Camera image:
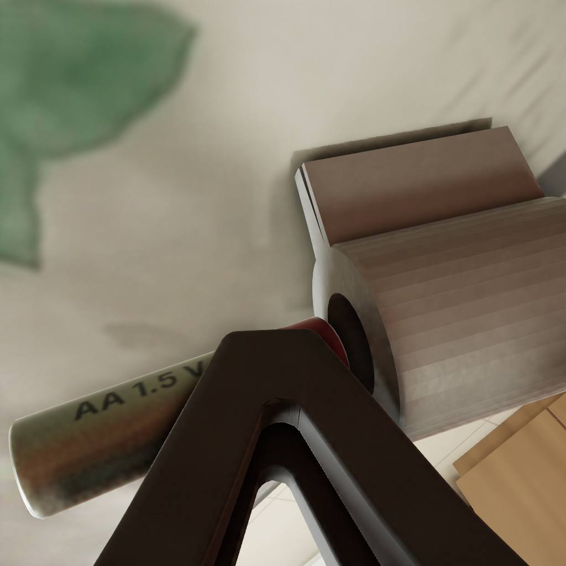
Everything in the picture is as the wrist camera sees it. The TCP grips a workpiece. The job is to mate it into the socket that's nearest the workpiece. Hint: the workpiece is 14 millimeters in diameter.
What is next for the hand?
Swing the workpiece's back end 5 degrees up in the image and 6 degrees away from the camera, pivoting on its leading end. Move the workpiece 6 mm toward the camera. Then slide it straight in.
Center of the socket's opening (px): (348, 346)
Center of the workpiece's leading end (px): (336, 351)
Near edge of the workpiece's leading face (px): (352, 347)
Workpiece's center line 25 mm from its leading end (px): (197, 404)
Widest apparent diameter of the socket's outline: 113 px
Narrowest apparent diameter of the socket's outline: 36 px
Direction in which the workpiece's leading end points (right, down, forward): [0.90, -0.28, 0.34]

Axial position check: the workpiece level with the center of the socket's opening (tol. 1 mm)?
Yes
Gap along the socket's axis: 1 mm
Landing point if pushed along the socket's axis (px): (339, 351)
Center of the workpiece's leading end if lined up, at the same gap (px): (345, 347)
